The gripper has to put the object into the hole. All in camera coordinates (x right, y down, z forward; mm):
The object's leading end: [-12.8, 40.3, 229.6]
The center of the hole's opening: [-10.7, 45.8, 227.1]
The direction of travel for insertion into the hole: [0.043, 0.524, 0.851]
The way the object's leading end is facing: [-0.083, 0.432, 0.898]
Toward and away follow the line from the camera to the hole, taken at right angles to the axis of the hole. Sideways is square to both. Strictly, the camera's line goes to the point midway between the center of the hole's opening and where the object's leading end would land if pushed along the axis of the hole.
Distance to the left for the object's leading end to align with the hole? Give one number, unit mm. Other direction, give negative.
-0.5
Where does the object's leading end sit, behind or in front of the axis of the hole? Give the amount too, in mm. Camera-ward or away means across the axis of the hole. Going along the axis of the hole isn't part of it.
6.3 mm behind
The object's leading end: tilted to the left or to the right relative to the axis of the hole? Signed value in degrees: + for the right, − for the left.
-6
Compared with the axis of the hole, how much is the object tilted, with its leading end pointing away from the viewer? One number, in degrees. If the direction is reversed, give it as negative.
8
